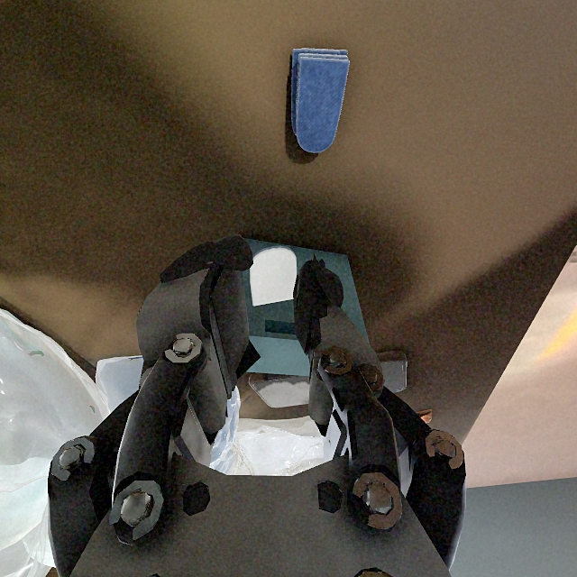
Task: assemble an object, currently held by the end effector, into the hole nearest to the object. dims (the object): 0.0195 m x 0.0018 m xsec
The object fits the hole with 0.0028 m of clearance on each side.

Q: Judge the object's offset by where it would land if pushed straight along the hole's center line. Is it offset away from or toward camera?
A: Toward

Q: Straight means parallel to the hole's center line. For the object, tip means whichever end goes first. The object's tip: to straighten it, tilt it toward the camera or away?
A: Toward, by 13°.

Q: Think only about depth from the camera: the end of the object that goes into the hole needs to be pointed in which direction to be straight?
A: Toward the camera

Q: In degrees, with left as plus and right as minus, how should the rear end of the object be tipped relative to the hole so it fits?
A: -10°

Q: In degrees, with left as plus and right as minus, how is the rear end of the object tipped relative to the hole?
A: +10°

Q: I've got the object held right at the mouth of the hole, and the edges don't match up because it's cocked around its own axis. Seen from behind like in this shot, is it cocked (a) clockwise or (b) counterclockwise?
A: b

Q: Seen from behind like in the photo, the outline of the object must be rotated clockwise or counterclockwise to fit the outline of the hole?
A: clockwise

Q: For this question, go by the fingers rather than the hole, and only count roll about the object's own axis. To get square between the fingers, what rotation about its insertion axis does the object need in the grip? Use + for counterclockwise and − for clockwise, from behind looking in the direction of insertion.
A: -12°

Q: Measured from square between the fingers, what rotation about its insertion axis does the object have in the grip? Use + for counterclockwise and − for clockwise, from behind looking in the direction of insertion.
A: 12°
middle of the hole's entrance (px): (288, 327)
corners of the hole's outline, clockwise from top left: (264, 319), (310, 324), (312, 336), (264, 331)
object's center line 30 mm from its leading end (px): (273, 259)
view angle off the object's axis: 31 degrees
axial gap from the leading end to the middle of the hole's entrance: 24 mm
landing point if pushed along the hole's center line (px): (263, 330)
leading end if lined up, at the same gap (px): (301, 298)
